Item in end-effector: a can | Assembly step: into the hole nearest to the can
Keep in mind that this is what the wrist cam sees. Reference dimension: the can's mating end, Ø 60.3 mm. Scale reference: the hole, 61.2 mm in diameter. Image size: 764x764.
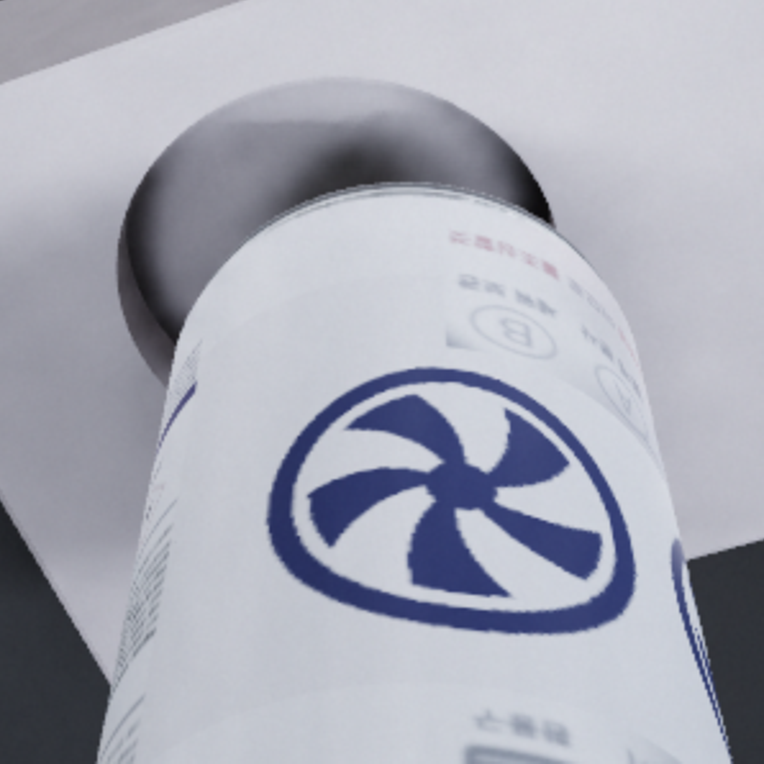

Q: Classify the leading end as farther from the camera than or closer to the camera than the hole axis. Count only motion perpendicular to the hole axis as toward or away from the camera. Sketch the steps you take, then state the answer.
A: Leading end at (404, 372), hole at (339, 281)
Gap along the axis ≈ 14.3 mm
Pushed straight in, it lands at (400, 314)
Its miss has a component of 35.9 px farther from the camera
Scale that way ≈ 6.11 px/mm
Offset = 35.9 / 6.11 = 5.9 mm
Answer: Farther

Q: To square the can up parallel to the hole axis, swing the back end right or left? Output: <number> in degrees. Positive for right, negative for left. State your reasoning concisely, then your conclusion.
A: Leading end at (404, 372)
50 mm back along its center line: (409, 650)
If it were straight, that would be at (423, 642)
The difference has a component of 14.1 px left
At about 9.48 px/mm, that's 14.1 / 9.48 = 1.5 mm
Its back end leans asin(1.5 / 50) = 2° that way, so its leading end points right
Answer: +2

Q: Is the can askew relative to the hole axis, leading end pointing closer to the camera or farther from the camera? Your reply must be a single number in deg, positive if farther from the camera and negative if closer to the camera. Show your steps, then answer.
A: If it were straight, the can would be seen about 35° from end-on
It's seen about 36° from end-on
Its back end leans 36 - 35 = 1° farther from the camera, so its leading end points closer to the camera
Answer: -1

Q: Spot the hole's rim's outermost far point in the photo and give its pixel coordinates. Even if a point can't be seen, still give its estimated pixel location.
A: (348, 458)

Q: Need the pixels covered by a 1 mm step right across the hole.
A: 7.2

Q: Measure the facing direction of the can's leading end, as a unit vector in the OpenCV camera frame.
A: [0.02, -0.52, 0.85]

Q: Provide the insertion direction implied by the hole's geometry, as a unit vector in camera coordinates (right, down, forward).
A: [-0.01, -0.50, 0.86]
